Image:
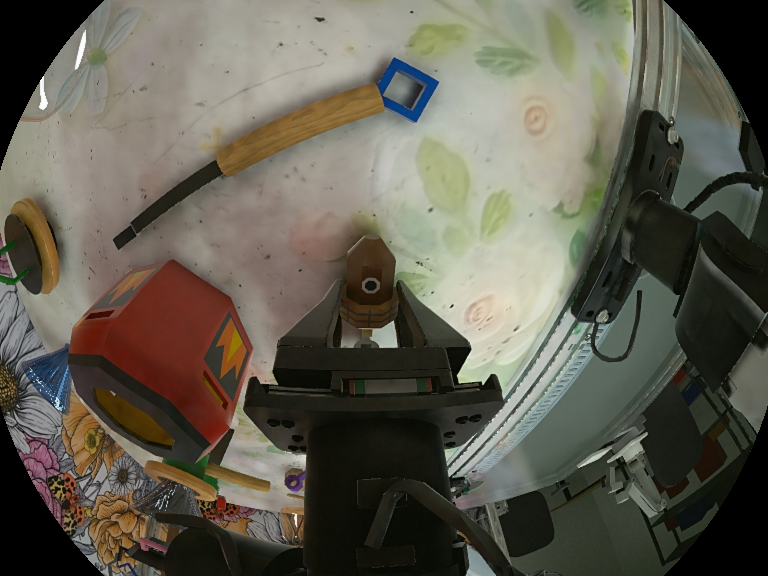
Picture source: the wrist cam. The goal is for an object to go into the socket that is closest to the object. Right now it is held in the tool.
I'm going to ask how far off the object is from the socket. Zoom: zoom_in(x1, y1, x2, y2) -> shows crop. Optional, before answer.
zoom_in(330, 280, 430, 380)
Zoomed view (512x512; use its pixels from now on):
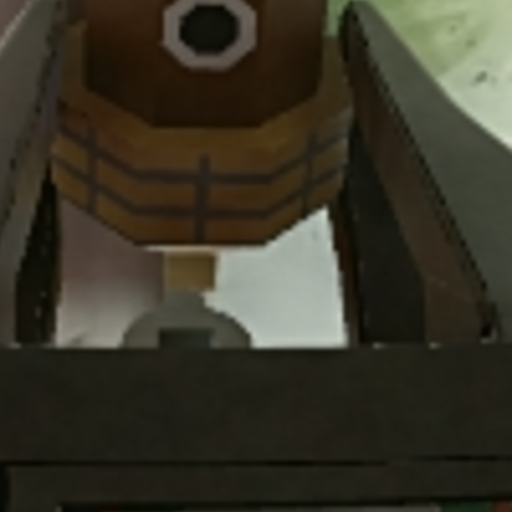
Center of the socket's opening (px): (187,349)
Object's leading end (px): (189,274)
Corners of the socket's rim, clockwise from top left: (157,329), (214,328), (218,369), (158,370)
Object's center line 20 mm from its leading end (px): (195,153)
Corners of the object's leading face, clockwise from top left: (163,258), (214,259), (216,291), (163,290)
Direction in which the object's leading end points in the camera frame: [-0.07, 0.87, 0.49]
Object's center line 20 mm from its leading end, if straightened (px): (194,156)
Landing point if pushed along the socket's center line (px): (187,321)
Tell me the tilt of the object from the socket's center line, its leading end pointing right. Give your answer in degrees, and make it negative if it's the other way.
-0.6
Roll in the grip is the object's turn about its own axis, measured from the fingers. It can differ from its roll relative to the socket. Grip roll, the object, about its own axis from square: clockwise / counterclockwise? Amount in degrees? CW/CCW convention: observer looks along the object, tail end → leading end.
Can't tell exactly from this view: probably between 21.0 deg clockwise and 13.0 deg counterclockwise. I'd look again from closer, or from another side.
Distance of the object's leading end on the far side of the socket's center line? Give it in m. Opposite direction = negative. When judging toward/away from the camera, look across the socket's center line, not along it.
+0.006
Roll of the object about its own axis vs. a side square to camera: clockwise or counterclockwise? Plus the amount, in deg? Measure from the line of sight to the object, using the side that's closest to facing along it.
Hard to tell from this view: somewhere between 1.0 deg clockwise and 33.0 deg counterclockwise. A closer look or another angle would help.
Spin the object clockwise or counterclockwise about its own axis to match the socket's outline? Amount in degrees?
Hard to tell from this view: probably between 28.0 deg clockwise and 6.0 deg counterclockwise. I'd look again from closer, or from another side.
